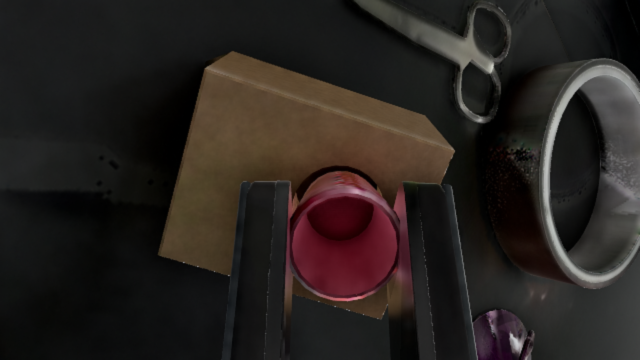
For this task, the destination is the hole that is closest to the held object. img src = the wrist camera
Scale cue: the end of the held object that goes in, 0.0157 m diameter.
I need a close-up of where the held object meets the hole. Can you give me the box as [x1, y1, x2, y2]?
[240, 70, 470, 300]
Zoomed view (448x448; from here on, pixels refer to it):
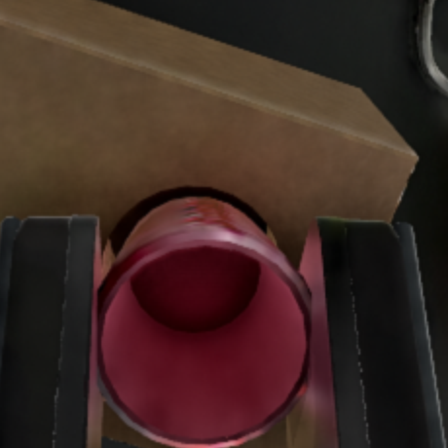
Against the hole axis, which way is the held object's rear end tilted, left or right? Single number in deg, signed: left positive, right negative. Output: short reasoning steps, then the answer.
Leading end at (194, 264)
20 mm back along its center line: (204, 343)
If it were straight, that would be at (202, 369)
The difference has a component of 3.4 px right
At about 13.73 px/mm, that's 3.4 / 13.73 = 0.2 mm
Its rear end leans asin(0.2 / 20) = 1° that way, so its leading end points left
Answer: -1
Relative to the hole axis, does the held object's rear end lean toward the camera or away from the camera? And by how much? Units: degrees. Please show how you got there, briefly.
If it were straight, the held object would be seen about 23° from end-on
It's seen about 17° from end-on
Its rear end leans 23 - 17 = 6° toward the camera, so its leading end points away from the camera
Answer: toward, 6 degrees
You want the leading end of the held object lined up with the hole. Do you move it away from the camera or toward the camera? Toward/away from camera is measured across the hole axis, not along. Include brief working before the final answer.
Leading end at (194, 264), hole at (190, 270)
Gap along the axis ≈ 5.3 mm
Pushed straight in, it lands at (192, 243)
Its miss has a component of 27.0 px toward the camera
Scale that way ≈ 9.53 px/mm
Offset = 27.0 / 9.53 = 2.8 mm
Answer: away
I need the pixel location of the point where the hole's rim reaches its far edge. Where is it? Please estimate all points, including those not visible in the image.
(196, 351)
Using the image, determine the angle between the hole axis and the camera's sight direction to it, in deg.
23 degrees
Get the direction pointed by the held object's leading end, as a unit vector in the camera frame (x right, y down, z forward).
[0.00, -0.24, 0.97]
